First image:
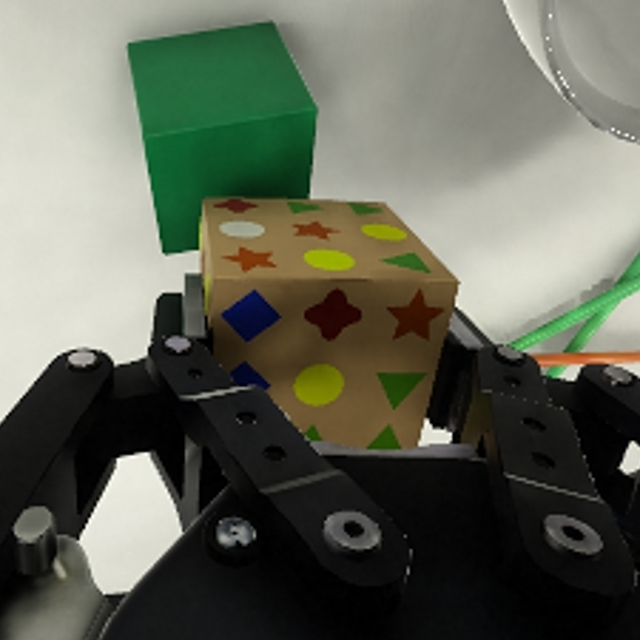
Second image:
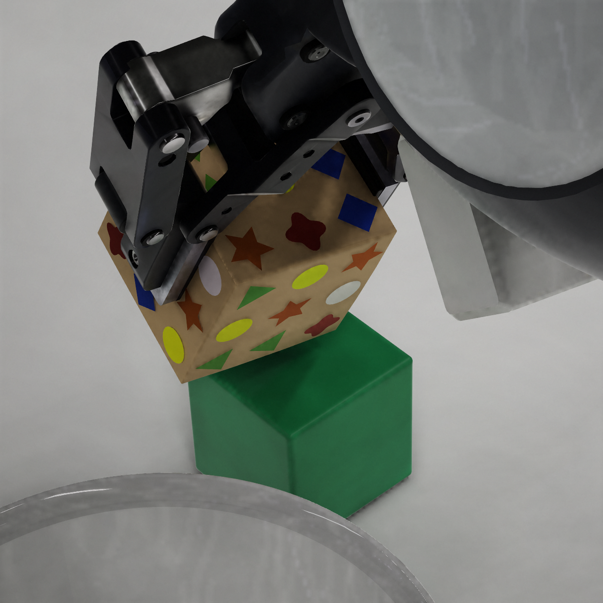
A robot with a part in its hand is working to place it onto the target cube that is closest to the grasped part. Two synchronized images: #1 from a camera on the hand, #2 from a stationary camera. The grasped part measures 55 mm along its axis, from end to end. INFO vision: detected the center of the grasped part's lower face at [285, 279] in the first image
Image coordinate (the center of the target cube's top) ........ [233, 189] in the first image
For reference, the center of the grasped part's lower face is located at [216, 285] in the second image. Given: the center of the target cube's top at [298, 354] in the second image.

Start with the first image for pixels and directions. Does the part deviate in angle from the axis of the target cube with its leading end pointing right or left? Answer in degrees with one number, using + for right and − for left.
1

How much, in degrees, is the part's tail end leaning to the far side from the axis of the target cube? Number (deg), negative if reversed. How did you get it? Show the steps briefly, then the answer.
If it were straight, the part would be seen about 52° from end-on
It's seen about 27° from end-on
Its tail end leans 52 - 27 = 25° to the near side, so its leading end points to the far side
=> -25

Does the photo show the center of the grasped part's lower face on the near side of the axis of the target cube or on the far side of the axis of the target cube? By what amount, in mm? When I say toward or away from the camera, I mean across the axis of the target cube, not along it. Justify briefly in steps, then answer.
The first image: leading end at [285, 279], target cube at [233, 189]
The second image: leading end at [216, 285], target cube at [298, 354]
Let g be the gap along the axis, d the offset away from the first image's camera, and s the offset to the right in the first image
s ≈ 6.3 mm
In the first image it looks 31.1 mm out along the axis: 0.68 g + 0.73 d - 0.02 s = 31.1
In the second image it looks -23.1 mm across the axis (right is positive): -0.79 d - 0.61 s = -23.1
Solving: g = 19.8 mm, d = 24.4 mm
=> far side, 24.4 mm

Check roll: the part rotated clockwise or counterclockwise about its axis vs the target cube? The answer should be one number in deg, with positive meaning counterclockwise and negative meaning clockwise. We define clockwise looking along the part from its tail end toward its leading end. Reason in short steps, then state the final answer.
Across its leading end, its midline runs from [199, 277] to [370, 282]
Matched to the target cube, that would run from [199, 289] to [371, 270]
So it's rolled about 9° clockwise
=> -9
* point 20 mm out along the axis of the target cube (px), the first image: [248, 236]
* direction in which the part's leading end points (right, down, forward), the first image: [-0.02, -0.46, 0.89]
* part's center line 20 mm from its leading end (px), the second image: [235, 248]
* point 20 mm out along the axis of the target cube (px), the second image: [295, 304]
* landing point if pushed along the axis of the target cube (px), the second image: [220, 335]
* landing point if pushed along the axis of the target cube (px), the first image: [270, 235]

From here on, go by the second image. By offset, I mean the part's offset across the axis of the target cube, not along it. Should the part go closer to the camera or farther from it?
Closer

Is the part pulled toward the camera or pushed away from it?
pushed
